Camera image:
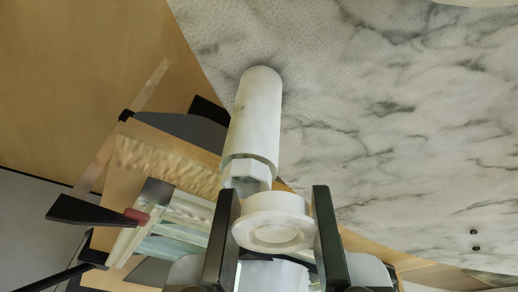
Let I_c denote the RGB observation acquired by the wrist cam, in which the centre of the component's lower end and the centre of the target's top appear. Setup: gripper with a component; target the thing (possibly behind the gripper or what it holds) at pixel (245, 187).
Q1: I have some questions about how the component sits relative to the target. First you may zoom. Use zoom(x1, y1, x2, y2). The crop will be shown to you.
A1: zoom(170, 82, 380, 292)
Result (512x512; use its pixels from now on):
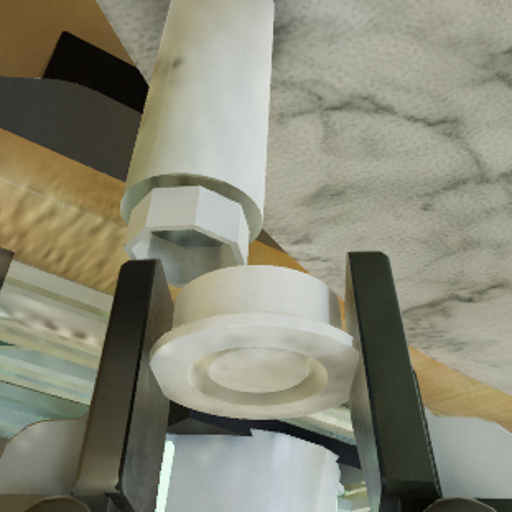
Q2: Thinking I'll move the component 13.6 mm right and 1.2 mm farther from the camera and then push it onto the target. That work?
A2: No. That move goes the wrong way. Tilt the component's tail end 3° left and 3° farther from the camera, pivoting on its leading end. Move the component 13.6 mm left and 1.2 mm farther from the camera. Then slide it straight on.
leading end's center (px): [256, 309]
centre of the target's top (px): [185, 258]
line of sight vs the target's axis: 60°
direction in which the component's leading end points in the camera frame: [0.03, -0.72, 0.69]
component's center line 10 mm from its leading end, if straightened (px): [253, 366]
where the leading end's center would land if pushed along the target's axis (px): [258, 262]
